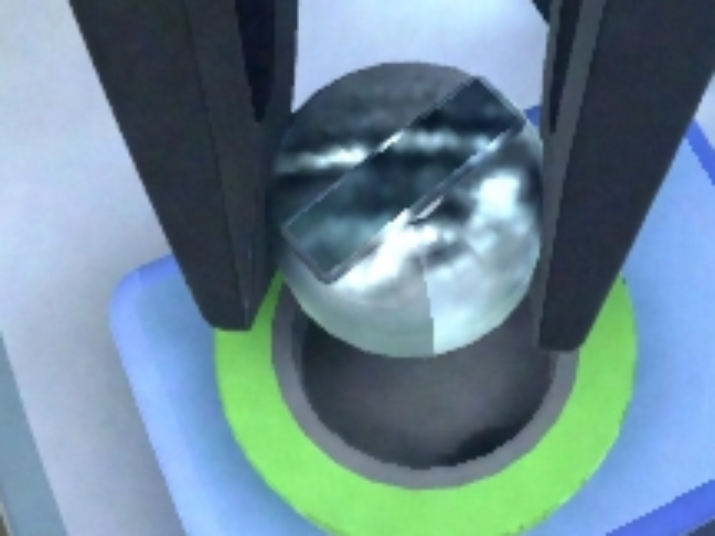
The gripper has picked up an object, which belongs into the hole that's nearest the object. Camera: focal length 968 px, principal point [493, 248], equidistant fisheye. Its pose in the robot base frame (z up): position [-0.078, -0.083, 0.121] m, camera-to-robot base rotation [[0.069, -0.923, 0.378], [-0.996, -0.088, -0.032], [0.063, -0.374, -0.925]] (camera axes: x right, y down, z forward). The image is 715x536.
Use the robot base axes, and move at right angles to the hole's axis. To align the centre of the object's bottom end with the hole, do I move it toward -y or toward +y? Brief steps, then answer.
Move to the right ≈ 1.1 mm, along [0.12, -0.99, 0.00]
Move away from the viewer ≈ -8.1 mm, along [0.99, 0.12, 0.00]
y: 1.1 × -0.99 + -8.1 × 0.12 = -2.1 mm
=> -y
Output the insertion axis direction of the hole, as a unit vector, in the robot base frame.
[0.00, 0.00, -1.00]
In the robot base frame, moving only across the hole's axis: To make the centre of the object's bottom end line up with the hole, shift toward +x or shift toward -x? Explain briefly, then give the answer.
Move to the right ≈ 1.1 mm, along [0.12, -0.99, 0.00]
Move away from the viewer ≈ -8.1 mm, along [0.99, 0.12, 0.00]
x: 1.1 × 0.12 + -8.1 × 0.99 = -7.9 mm
=> -x
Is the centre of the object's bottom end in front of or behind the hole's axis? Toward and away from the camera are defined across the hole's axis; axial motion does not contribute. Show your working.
Leading end at [410, 229], hole at [425, 334]
Gap along the axis ≈ 4.6 mm
Pushed straight in, it lands at [410, 249]
Its miss has a component of 86.3 px away from the viewer
Scale that way ≈ 10.62 px/mm
Offset = 86.3 / 10.62 = 8.1 mm
=> behind
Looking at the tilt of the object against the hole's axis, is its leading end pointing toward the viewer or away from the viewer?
away
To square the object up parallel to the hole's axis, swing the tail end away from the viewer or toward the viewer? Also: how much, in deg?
3° away
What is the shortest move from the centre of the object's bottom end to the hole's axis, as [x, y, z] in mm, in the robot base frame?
[-7.9, -2.1, 0.0]
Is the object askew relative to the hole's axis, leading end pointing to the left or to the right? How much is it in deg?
1° right
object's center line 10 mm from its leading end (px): [405, 184]
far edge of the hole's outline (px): [421, 211]
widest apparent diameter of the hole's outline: 270 px
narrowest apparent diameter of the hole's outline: 256 px
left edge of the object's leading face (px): [277, 233]
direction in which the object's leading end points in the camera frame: [-0.05, 0.32, 0.94]
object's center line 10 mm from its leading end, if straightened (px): [407, 177]
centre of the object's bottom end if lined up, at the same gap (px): [425, 319]
